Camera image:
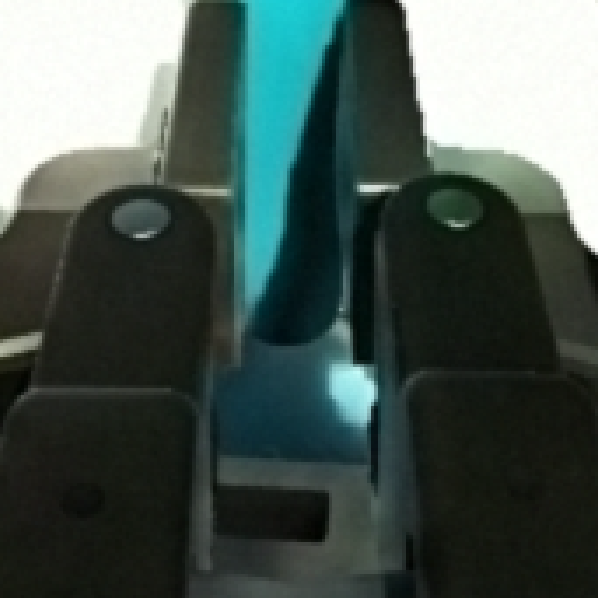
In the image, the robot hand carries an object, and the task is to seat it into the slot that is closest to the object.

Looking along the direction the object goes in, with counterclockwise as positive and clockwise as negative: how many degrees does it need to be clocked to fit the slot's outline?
-11°
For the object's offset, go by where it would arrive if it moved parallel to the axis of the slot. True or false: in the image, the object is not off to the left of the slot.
True
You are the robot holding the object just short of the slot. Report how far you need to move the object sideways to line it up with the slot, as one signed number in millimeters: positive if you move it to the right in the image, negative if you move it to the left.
-4.1 mm
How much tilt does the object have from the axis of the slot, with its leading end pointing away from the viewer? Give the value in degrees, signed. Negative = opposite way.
+2
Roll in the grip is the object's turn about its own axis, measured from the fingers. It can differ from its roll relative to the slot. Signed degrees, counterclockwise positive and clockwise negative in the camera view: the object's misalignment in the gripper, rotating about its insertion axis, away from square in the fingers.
6°
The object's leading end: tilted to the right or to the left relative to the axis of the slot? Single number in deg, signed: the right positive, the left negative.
0
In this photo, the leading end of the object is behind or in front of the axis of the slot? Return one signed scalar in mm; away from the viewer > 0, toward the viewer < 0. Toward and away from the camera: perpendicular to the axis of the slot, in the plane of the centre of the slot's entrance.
+0.5
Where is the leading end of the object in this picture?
x=289, y=340
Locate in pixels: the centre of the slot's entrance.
x=258, y=511
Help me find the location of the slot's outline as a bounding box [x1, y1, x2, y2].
[183, 481, 331, 543]
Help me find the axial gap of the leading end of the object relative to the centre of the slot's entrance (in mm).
27.1 mm
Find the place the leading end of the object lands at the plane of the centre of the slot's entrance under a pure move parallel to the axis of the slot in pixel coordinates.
x=289, y=508
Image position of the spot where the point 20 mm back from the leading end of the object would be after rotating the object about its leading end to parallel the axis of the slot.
x=290, y=203
